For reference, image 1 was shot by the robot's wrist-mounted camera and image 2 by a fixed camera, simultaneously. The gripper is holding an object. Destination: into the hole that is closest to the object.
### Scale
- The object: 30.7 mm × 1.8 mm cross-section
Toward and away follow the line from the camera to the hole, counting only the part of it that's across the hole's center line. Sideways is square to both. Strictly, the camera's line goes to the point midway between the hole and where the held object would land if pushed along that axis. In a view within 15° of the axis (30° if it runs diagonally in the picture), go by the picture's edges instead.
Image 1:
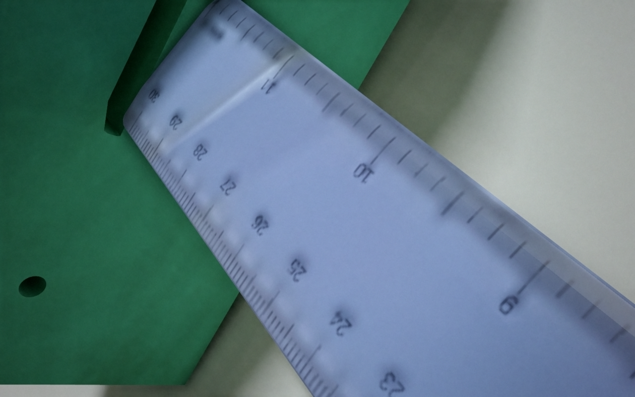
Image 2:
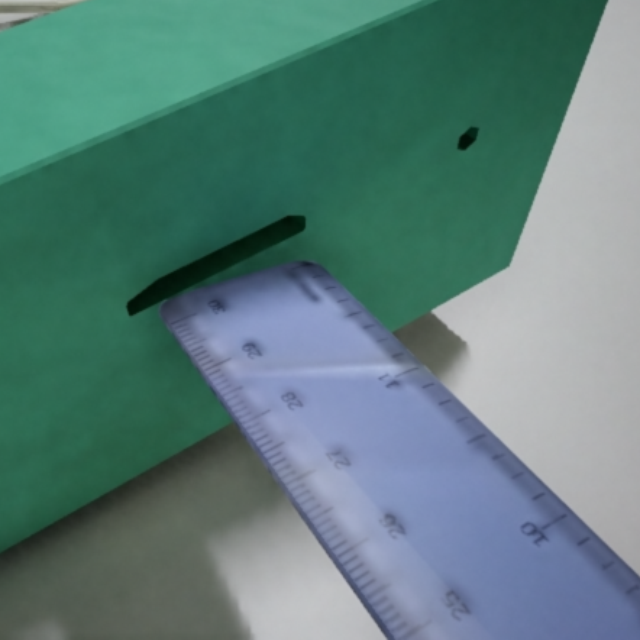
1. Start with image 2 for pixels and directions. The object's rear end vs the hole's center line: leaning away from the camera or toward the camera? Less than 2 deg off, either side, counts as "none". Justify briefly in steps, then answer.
Leading end at x=234, y=278
50 mm back along its center line: x=455, y=534
If it were straight, that would be at x=458, y=533
The difference has a component of 1.6 px toward the camera
At about 1.64 px/mm, that's 1.6 / 1.64 = 1.0 mm
Its rear end leans asin(1.0 / 50) = 1° that way, so its leading end points away from the camera
=> none
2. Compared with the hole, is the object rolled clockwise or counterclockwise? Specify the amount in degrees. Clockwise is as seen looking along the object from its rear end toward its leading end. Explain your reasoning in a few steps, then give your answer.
Across its leading end, its midline runs from x=154, y=303 to x=306, y=256
Matched to the hole, that would run from x=155, y=317 to x=308, y=242
So it's rolled about 12° clockwise
=> clockwise, 12 deg
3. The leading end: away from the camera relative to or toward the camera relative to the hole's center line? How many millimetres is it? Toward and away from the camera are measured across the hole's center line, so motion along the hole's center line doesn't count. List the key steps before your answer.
Image 2: leading end at x=234, y=278, hole at x=219, y=260
Image 1: leading end at x=169, y=56, hole at x=146, y=52
Let g be the gap along the axis, d the offset away from image 2's camera, and s the offset to the right in image 2
s ≈ 0.0 mm
In image 2 it looks 3.9 mm out along the axis: 0.79 g + 0.62 d = 3.9
In image 1 it looks 2.5 mm across the axis (right is positive): 0.72 d + 0.69 s = 2.5
Solving: g = 2.2 mm, d = 3.5 mm
=> away, 3.5 mm
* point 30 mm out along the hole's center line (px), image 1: x=219, y=128
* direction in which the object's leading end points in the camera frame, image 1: [-0.51, -0.53, 0.67]
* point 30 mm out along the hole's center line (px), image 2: x=334, y=391
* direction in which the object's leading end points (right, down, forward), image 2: [-0.47, -0.62, 0.64]
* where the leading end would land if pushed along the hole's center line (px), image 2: x=227, y=270
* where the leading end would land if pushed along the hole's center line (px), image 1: x=165, y=51
